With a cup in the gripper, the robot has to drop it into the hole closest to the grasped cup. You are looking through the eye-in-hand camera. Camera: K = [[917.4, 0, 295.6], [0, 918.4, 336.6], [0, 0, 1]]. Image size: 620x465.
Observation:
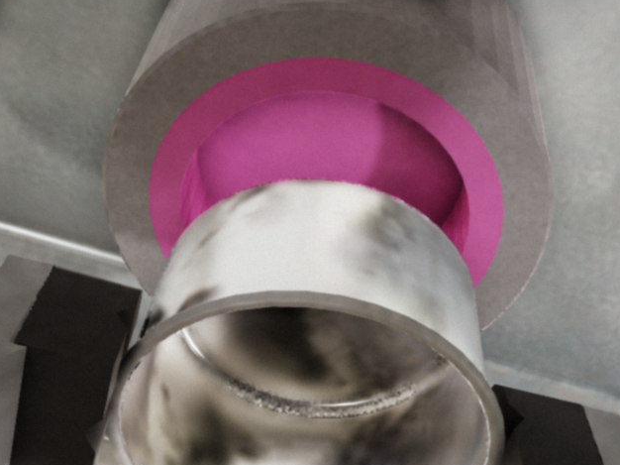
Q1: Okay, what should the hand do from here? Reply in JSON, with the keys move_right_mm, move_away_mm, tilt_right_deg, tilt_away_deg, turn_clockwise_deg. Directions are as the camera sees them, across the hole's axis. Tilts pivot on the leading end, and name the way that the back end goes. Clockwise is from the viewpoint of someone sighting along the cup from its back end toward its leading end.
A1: {"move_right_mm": -0.7, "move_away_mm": 3.3, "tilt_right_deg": -1, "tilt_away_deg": 1, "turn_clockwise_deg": 0}
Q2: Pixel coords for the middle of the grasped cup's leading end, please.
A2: x=317, y=302
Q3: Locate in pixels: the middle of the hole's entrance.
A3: x=322, y=222
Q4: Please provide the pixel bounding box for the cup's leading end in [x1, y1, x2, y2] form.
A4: [165, 172, 473, 406]
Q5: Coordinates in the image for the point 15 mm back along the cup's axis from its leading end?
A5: x=307, y=388
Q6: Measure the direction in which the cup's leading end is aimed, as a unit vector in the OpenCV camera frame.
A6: [0.09, -0.68, 0.73]
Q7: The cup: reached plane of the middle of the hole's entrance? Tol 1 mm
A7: No
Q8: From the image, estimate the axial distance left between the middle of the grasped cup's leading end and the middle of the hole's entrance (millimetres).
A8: 21
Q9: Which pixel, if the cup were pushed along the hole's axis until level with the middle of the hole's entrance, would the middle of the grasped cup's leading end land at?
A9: x=329, y=204
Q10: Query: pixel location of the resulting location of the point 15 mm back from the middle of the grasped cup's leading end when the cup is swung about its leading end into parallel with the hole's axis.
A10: x=306, y=389
